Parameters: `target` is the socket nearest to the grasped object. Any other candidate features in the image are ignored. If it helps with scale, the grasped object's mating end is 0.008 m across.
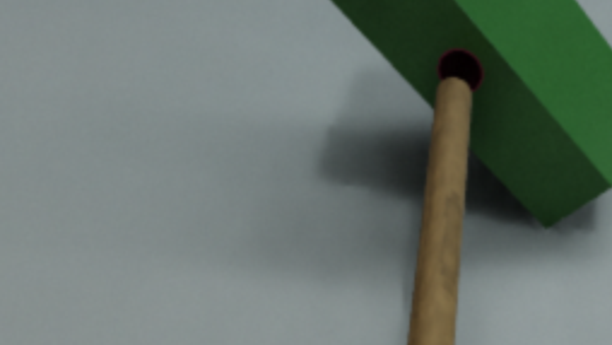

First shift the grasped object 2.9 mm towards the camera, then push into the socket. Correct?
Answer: Not yet. Tilt the grasped object's rear end 6 degrees left and 5 degrees away from the camera, pivoting on its leading end. Then make that move, and guide it straight in.
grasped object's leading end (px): x=454, y=92
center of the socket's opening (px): x=460, y=71
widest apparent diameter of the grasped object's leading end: 37 px
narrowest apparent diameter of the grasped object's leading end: 34 px
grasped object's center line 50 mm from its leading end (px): x=441, y=230
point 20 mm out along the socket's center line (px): x=444, y=124
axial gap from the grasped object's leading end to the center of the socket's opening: 3.5 mm
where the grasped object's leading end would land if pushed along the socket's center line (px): x=456, y=83
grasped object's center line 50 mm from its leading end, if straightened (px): x=410, y=238
